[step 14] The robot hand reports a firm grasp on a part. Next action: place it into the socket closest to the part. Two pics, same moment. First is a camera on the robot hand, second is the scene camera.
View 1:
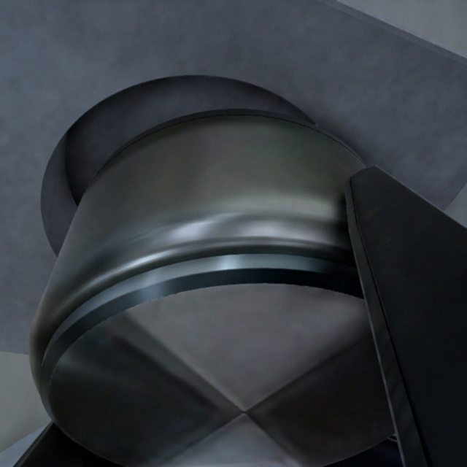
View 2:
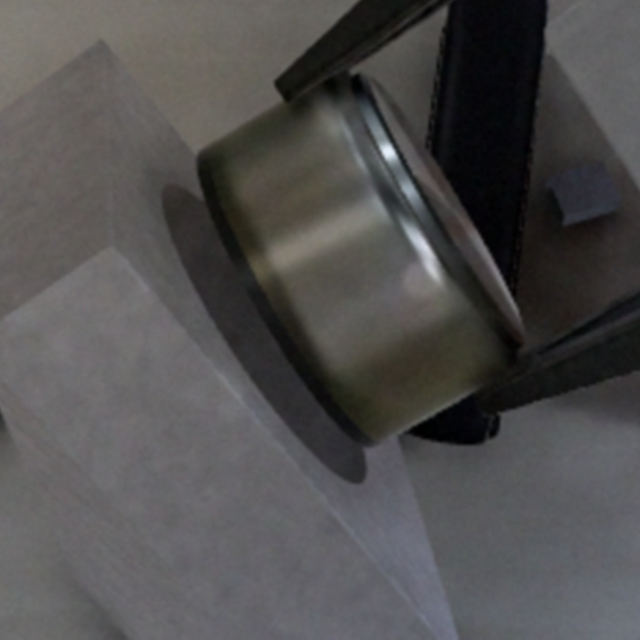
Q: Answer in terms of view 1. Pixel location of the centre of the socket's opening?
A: (199, 227)
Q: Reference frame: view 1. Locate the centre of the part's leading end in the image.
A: (232, 252)
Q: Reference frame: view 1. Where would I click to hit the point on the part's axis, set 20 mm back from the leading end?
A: (237, 322)
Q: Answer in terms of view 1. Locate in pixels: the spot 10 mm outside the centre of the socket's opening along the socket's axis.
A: (200, 254)
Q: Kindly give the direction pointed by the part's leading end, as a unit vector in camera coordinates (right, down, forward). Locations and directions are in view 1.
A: [-0.05, -0.65, 0.76]
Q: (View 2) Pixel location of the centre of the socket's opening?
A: (265, 330)
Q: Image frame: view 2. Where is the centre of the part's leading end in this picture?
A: (287, 295)
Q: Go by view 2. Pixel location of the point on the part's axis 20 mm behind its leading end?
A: (371, 247)
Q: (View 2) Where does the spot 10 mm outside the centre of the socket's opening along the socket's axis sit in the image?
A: (306, 303)
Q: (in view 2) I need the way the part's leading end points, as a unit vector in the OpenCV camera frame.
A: [-0.84, 0.51, 0.19]
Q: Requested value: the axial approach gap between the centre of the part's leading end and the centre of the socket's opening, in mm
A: 6
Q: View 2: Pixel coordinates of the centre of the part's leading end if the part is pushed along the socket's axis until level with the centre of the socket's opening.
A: (262, 312)
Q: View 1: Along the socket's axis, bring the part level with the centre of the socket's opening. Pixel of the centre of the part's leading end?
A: (230, 236)
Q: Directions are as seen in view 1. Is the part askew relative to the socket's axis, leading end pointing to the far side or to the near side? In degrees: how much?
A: 3° to the near side
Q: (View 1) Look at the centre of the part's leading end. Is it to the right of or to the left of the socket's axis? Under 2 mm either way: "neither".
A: Right
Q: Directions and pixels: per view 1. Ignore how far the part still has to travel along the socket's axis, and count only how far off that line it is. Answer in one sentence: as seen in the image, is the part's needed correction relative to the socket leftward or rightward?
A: Its needed correction is leftward.
